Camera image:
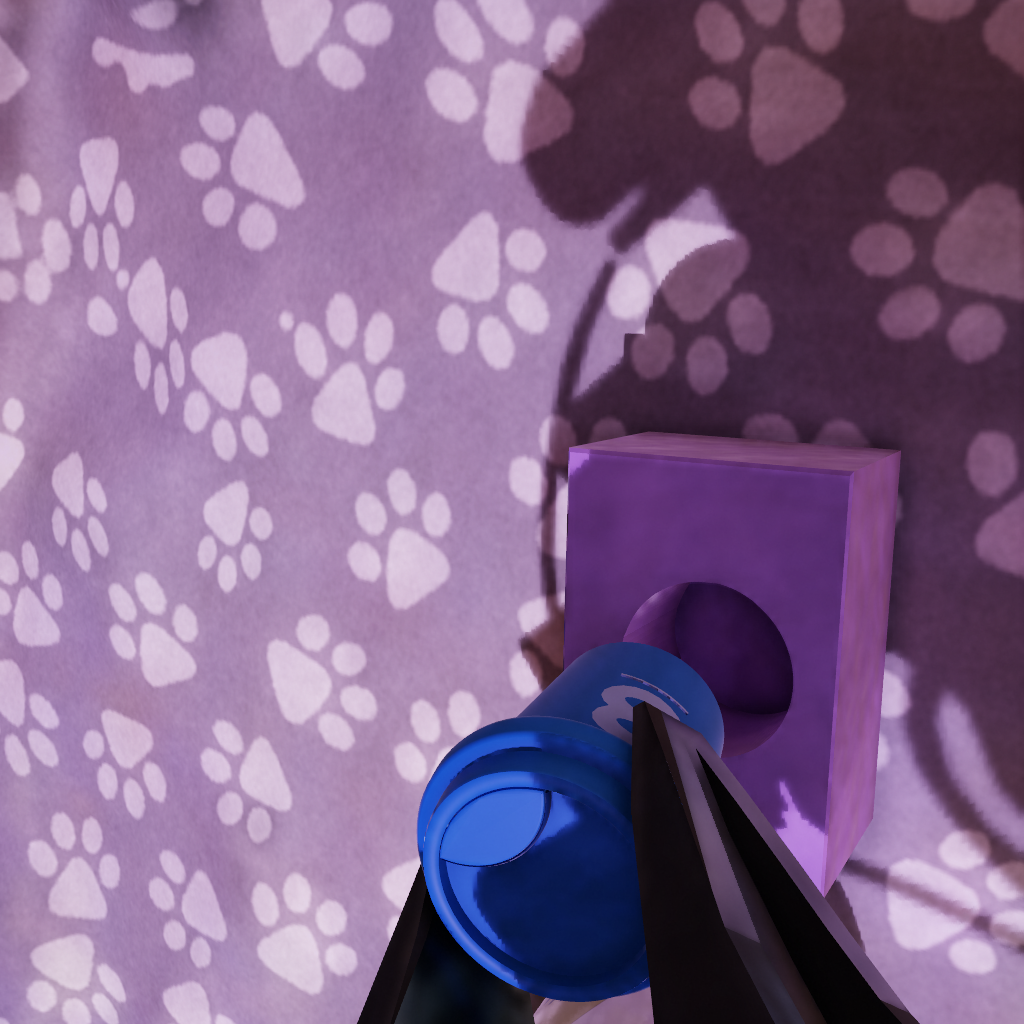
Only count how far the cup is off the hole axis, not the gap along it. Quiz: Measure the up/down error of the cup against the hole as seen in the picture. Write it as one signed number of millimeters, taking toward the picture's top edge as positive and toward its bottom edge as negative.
+1 mm

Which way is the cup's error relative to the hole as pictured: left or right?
Right

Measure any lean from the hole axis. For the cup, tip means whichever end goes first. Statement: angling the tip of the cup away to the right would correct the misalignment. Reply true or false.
true

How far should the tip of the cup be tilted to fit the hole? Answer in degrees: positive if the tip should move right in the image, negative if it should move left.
+9°

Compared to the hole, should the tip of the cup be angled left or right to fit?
Right.

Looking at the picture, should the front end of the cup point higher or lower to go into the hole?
lower

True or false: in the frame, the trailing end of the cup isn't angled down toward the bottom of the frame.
False
